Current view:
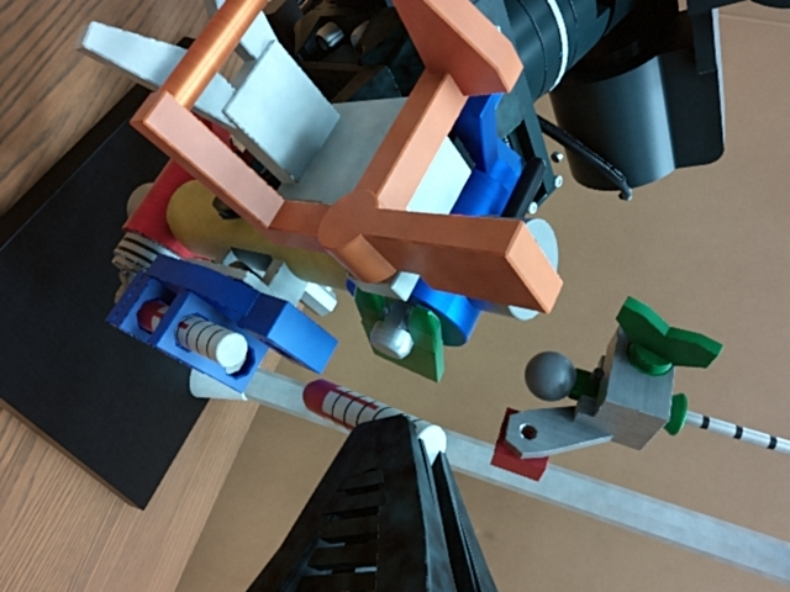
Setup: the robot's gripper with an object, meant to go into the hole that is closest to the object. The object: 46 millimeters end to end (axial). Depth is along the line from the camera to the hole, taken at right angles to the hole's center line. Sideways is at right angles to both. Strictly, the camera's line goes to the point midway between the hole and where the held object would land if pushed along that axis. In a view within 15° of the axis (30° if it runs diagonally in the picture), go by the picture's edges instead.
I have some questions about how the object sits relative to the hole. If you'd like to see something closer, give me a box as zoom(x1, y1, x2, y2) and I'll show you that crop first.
zoom(170, 250, 430, 510)
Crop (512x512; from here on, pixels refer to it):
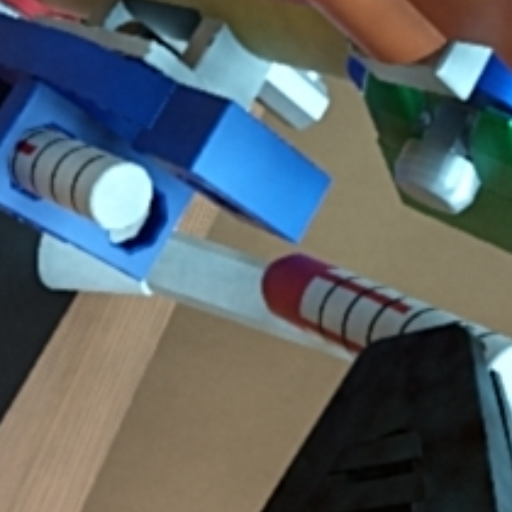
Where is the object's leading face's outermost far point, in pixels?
(303, 290)
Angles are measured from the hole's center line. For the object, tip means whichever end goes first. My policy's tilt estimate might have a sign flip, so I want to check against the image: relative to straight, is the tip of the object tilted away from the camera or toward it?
The tip is tilted away from the camera.
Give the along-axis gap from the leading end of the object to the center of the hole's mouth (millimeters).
34.7
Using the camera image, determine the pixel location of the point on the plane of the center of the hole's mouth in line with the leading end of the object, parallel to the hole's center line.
(129, 213)
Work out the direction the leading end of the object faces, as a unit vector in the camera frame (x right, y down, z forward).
[-0.63, -0.11, 0.77]
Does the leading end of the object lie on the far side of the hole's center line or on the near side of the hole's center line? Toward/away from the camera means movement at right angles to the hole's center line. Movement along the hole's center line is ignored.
near side
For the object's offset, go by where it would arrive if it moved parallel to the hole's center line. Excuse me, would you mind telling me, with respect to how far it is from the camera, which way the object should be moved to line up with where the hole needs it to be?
Farther from the camera
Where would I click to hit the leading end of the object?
(281, 281)
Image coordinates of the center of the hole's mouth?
(137, 219)
